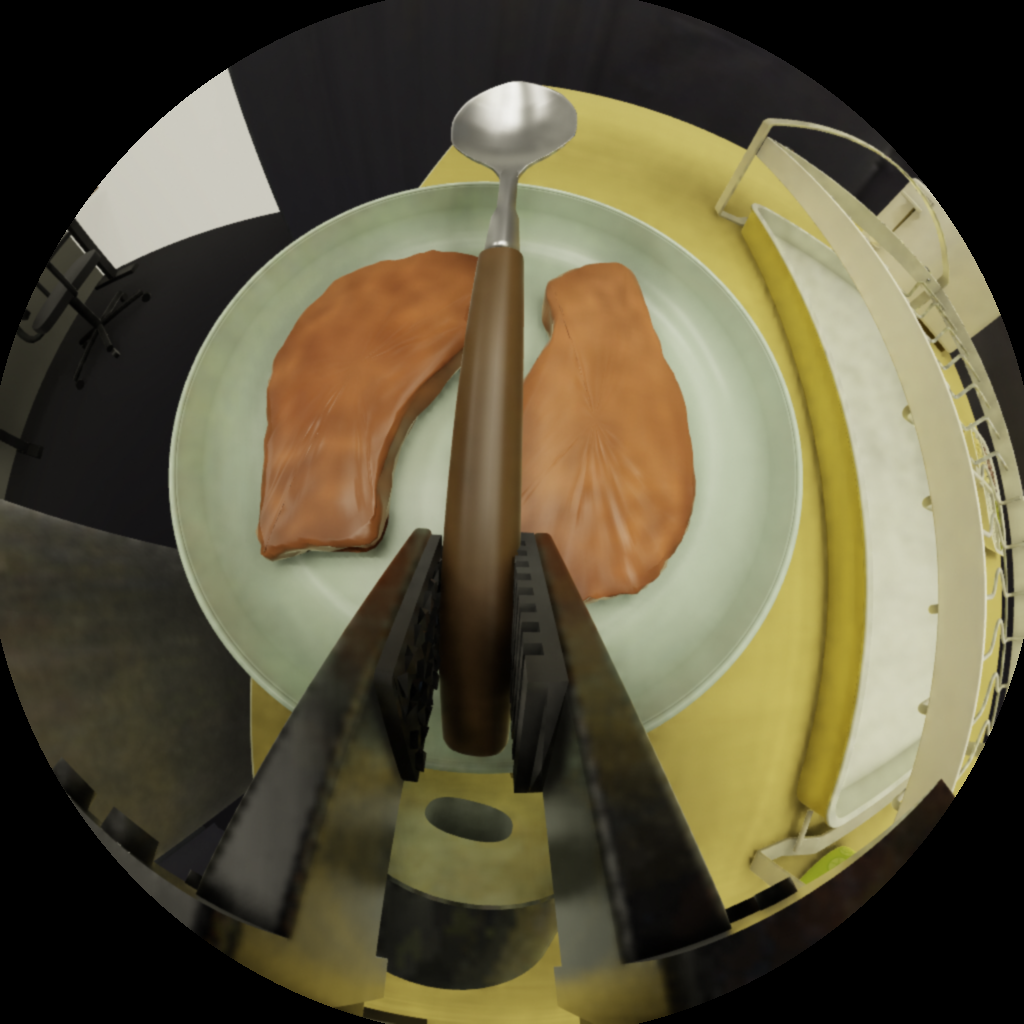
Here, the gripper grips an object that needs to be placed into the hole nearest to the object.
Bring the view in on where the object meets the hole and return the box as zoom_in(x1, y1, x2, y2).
zoom_in(150, 500, 650, 1000)
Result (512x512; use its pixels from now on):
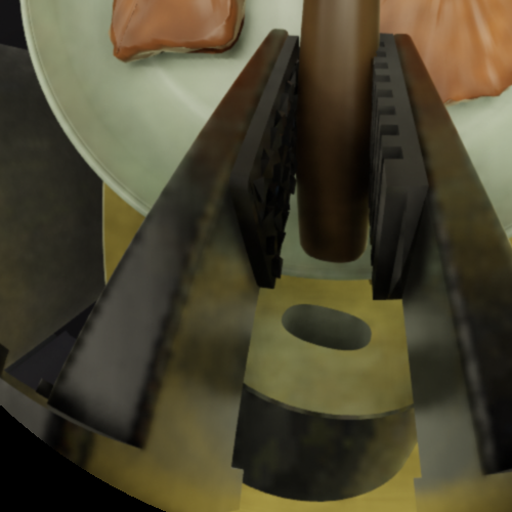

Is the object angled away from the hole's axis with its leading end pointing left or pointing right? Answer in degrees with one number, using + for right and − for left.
+9.7

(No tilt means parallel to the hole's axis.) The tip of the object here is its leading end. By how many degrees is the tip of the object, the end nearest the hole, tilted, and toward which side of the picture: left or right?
9.7° to the right

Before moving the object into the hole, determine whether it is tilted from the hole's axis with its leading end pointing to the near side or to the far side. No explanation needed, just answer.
Far side

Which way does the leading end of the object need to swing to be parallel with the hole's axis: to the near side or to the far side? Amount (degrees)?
13.3° to the near side

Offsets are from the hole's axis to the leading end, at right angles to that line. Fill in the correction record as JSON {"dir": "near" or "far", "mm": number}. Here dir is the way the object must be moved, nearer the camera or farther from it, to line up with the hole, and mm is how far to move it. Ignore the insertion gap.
{"dir": "near", "mm": 2.3}

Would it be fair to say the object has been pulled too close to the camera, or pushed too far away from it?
pushed

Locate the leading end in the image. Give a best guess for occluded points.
(333, 254)

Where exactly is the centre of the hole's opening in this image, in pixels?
(326, 326)

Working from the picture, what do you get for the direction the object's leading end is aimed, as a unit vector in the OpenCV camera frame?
[-0.05, 1.00, -0.02]

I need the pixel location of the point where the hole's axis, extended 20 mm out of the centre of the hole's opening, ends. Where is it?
(347, 246)

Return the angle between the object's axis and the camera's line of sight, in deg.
53.5

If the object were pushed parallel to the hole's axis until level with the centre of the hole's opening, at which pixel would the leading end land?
(317, 317)

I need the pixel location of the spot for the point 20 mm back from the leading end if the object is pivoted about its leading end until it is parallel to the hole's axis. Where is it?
(355, 162)
